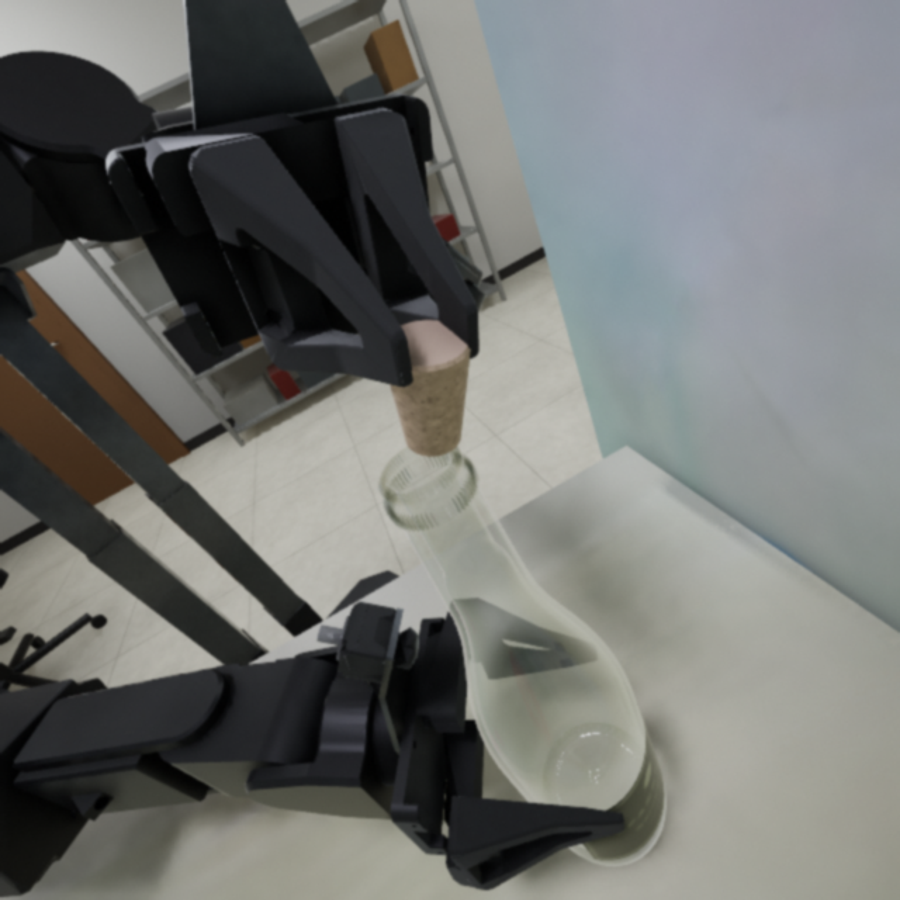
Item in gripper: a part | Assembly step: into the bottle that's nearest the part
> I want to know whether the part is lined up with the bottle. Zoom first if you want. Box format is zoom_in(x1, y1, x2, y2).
zoom_in(340, 300, 560, 520)
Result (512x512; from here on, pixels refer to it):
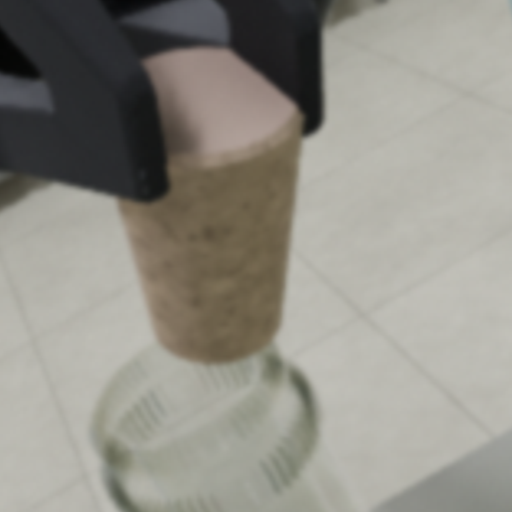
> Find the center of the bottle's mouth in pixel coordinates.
x=178, y=383
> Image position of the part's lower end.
x=217, y=322
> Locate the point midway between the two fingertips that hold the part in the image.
x=233, y=112
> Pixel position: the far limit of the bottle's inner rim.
x=160, y=345
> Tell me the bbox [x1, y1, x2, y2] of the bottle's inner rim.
[103, 330, 254, 441]
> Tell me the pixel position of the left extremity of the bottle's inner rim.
x=104, y=423
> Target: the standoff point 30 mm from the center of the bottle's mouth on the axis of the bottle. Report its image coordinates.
x=71, y=197
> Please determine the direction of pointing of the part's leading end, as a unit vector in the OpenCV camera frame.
[0.03, 0.70, 0.71]
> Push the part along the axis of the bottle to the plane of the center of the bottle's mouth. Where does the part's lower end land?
x=236, y=359
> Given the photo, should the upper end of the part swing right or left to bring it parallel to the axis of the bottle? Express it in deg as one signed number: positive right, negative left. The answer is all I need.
-16
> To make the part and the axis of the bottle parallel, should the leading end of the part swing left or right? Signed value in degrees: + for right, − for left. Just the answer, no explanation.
16
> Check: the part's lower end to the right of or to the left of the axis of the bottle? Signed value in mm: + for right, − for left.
8.3
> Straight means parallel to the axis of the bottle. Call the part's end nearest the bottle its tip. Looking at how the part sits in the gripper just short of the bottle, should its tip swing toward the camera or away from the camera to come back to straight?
Its tip should swing 16° toward the camera.
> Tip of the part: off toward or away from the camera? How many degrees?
Away, 16°
